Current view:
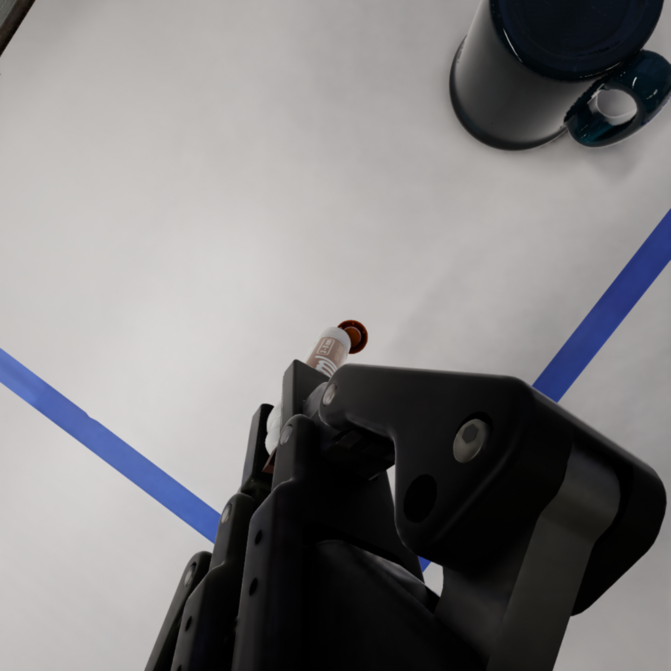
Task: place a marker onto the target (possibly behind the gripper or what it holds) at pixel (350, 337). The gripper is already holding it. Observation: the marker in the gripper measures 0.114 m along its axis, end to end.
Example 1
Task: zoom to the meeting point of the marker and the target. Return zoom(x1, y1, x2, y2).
zoom(270, 280, 370, 380)
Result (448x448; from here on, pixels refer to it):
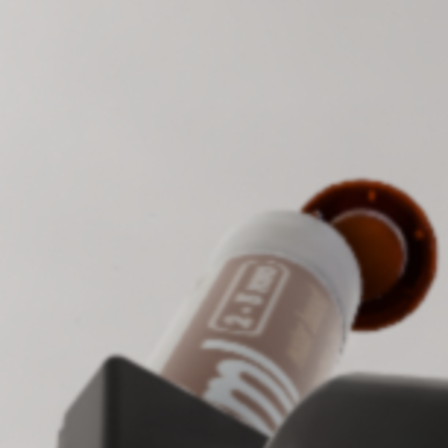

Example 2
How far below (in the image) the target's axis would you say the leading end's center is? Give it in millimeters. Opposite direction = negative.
2.6

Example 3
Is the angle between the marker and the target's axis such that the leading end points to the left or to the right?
Right

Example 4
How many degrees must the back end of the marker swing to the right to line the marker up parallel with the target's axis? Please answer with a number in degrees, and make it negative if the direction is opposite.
5

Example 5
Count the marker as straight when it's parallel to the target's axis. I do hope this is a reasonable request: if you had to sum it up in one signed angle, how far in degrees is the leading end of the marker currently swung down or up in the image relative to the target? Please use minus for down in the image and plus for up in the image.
+14°
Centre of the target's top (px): (360, 258)
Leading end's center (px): (285, 282)
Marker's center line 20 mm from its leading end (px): (257, 340)
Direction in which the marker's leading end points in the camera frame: [0.14, -0.28, 0.95]
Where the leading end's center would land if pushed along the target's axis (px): (287, 280)
